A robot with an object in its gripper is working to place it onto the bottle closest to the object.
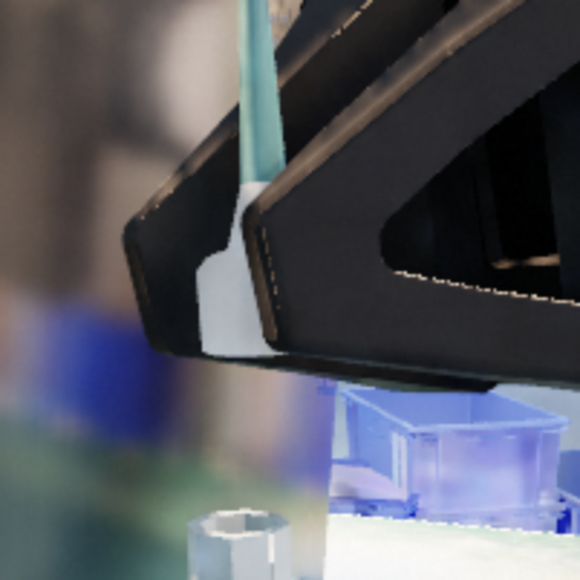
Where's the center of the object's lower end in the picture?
[274, 350]
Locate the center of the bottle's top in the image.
[238, 523]
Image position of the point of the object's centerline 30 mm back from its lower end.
[257, 74]
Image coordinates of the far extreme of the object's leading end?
[273, 346]
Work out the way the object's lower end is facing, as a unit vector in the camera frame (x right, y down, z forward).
[0.04, 0.98, 0.21]
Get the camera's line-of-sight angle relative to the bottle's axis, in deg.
74 degrees
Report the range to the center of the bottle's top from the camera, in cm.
13.3 cm
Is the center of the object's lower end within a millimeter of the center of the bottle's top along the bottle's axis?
no
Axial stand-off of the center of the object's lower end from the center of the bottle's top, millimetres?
21 mm
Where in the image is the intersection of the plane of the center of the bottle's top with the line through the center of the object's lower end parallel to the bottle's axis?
[277, 524]
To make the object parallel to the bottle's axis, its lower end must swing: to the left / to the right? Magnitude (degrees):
left, 2 degrees
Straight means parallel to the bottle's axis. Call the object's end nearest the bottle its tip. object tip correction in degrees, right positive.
-2
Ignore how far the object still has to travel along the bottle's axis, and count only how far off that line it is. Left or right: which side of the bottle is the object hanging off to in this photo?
right
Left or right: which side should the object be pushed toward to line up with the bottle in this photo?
left
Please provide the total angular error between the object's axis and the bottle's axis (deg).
4 degrees
